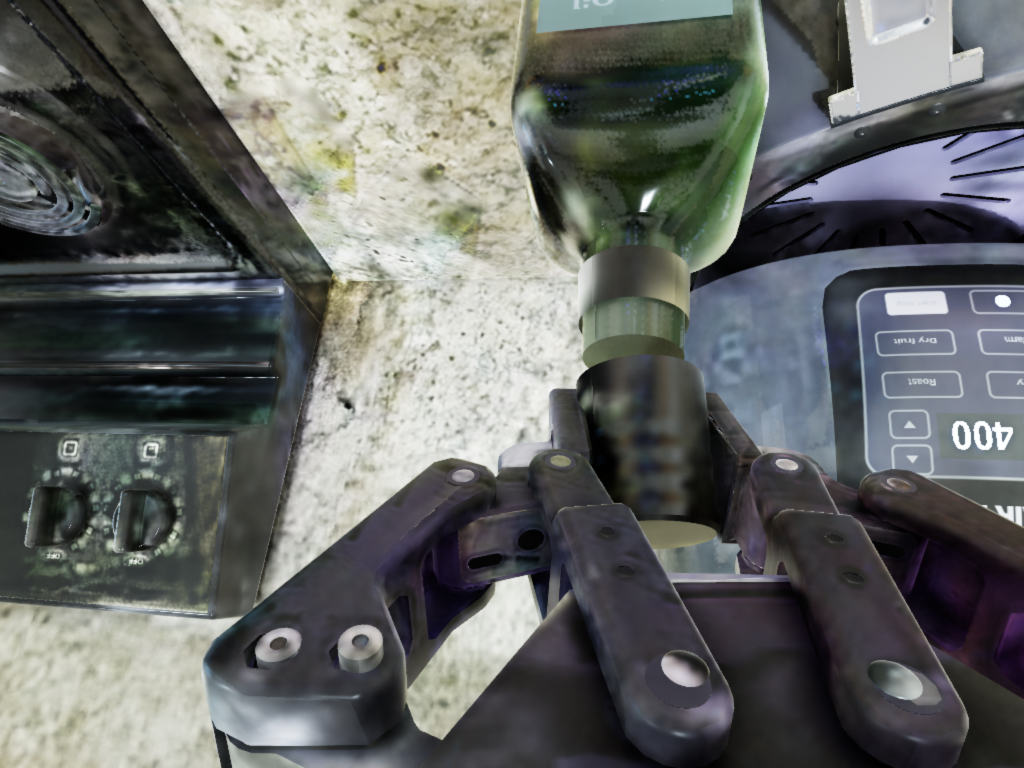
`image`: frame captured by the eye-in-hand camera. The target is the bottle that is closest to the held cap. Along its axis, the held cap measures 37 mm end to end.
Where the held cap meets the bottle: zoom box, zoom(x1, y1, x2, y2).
zoom(400, 130, 870, 600)
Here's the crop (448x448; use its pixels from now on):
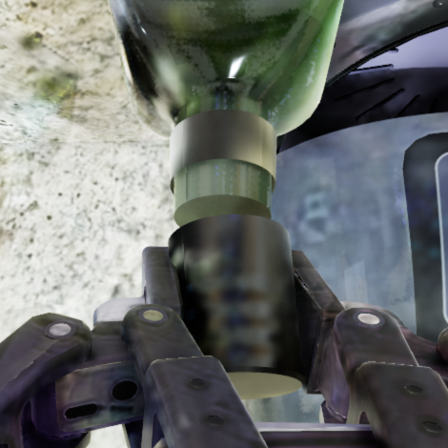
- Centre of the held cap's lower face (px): (227, 242)
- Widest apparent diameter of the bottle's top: 98 px
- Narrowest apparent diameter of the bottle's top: 44 px
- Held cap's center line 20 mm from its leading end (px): (232, 316)
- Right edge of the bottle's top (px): (271, 217)
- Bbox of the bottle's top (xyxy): [173, 194, 271, 238]
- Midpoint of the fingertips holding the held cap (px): (220, 279)
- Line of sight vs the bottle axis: 63°
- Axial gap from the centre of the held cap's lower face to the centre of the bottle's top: 13.7 mm
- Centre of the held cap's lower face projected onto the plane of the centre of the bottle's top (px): (227, 195)
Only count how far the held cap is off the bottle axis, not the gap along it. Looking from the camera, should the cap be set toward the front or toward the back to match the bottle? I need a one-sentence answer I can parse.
It should be set toward the back.
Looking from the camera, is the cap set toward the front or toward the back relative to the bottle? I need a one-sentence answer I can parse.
It is set toward the front.
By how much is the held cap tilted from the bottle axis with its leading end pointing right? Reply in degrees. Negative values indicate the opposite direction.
-4
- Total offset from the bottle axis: 13.1 mm
